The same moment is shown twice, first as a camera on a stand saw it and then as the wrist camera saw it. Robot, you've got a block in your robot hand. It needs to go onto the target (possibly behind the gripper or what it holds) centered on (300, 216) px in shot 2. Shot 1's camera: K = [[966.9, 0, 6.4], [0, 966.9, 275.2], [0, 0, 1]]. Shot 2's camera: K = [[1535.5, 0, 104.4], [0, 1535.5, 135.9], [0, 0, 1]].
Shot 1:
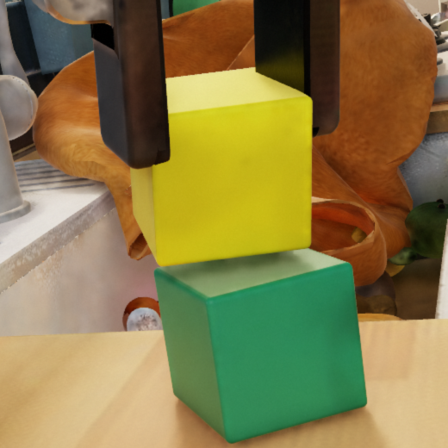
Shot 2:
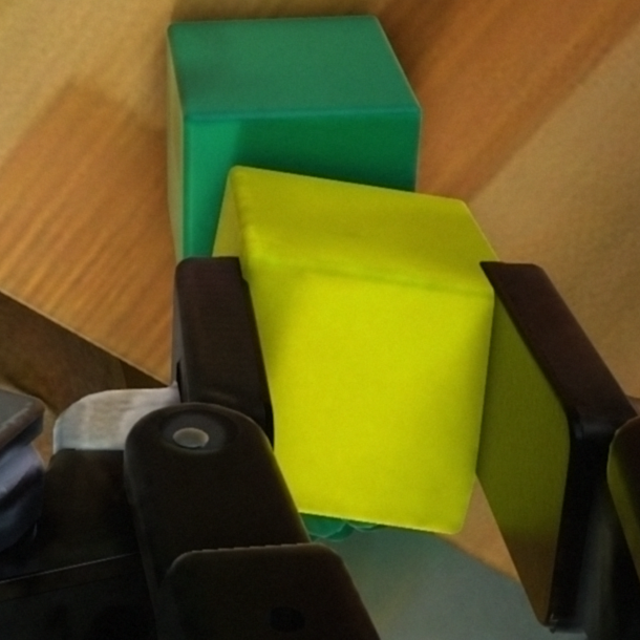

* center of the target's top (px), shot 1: (246, 265)
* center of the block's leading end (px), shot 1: (216, 232)
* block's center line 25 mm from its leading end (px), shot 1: (212, 110)
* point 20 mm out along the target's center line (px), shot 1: (232, 165)
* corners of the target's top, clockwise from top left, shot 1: (152, 267), (279, 236), (353, 262), (207, 299)
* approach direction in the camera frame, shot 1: [0.19, 0.95, 0.24]
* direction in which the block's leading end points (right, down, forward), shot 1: [0.12, 0.91, 0.40]
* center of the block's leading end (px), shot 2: (324, 289)
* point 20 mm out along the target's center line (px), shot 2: (326, 306)
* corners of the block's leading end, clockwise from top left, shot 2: (229, 161), (466, 198), (413, 410), (187, 377)
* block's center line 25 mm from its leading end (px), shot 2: (353, 383)
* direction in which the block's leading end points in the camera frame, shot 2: [0.01, -0.31, 0.95]
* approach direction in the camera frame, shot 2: [-0.04, -0.47, 0.88]
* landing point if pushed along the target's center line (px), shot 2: (316, 263)
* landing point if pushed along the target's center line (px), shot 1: (220, 260)
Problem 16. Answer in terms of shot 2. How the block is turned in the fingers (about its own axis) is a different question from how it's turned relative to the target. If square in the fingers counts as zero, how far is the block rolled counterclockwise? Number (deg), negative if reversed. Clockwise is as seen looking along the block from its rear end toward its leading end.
-7.7
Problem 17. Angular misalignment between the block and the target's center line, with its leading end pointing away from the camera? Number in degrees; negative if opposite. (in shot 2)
+10.0
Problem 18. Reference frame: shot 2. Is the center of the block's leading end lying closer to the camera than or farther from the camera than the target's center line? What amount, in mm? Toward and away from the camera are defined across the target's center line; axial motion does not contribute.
farther, 7.5 mm
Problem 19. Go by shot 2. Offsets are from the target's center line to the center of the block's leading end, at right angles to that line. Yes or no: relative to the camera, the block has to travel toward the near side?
Yes
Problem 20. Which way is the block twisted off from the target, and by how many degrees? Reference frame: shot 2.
Clockwise, 10.5°
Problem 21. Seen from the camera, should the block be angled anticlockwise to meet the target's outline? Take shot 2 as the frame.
Yes
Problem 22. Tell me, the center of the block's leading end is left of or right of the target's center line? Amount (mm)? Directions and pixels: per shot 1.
left, 4.8 mm
